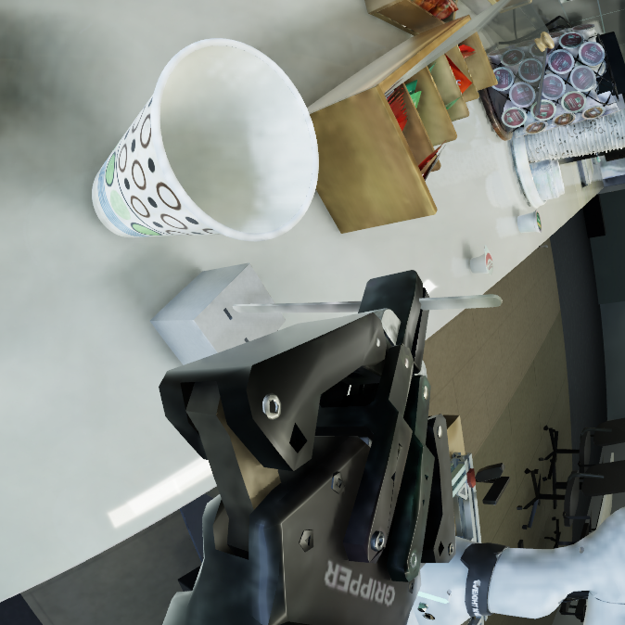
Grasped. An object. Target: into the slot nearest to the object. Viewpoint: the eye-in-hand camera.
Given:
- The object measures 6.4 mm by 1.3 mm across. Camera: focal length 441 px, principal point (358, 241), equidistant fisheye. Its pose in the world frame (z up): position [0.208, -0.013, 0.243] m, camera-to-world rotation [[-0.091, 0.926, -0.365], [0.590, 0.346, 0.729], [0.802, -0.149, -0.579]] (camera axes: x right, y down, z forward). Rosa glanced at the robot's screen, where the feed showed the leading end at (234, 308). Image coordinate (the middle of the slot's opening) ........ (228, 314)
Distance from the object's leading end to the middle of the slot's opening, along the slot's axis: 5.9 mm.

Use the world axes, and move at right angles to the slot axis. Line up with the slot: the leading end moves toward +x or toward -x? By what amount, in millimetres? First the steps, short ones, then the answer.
Move toward the bottom of the picture ≈ 2.7 mm, along [0.96, 0.29, 0.00]
Move away from the viewer ≈ -0.3 mm, along [-0.29, 0.96, 0.00]
x: 2.7 × 0.96 + -0.3 × -0.29 = 2.7 mm
Answer: 2.7 mm +x
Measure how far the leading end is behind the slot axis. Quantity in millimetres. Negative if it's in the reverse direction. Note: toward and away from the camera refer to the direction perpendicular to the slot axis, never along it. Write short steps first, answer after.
Leading end at (234, 308), slot at (228, 314)
Gap along the axis ≈ 5.9 mm
Pushed straight in, it lands at (228, 308)
Its miss has a component of 0.4 px away from the viewer
Scale that way ≈ 1.48 px/mm
Offset = 0.4 / 1.48 = 0.3 mm
Answer: 0.3
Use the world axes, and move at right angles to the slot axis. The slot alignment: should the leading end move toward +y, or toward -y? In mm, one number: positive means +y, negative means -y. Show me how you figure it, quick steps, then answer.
Move toward the bottom of the picture ≈ 2.7 mm, along [0.96, 0.29, 0.00]
Move away from the viewer ≈ -0.3 mm, along [-0.29, 0.96, 0.00]
y: 2.7 × 0.29 + -0.3 × 0.96 = 0.5 mm
Answer: 0.5
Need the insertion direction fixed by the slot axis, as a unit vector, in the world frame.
[0.00, 0.00, -1.00]
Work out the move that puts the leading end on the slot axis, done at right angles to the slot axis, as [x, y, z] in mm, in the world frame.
[2.7, 0.5, 0.0]
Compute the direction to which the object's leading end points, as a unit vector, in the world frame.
[-0.03, -0.03, -1.00]
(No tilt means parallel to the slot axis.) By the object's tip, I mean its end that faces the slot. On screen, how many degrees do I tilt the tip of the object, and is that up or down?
2°, down
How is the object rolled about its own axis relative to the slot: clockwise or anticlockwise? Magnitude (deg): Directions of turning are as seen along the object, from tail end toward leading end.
16 degrees anticlockwise
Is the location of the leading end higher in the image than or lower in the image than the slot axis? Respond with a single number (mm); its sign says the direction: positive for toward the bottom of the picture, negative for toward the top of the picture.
-2.7
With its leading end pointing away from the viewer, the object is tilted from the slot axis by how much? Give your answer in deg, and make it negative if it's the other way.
-1
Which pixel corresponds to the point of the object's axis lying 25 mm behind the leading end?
(266, 308)
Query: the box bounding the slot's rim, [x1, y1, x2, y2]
[223, 307, 232, 320]
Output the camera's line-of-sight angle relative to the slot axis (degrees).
37
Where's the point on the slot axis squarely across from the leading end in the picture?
(234, 313)
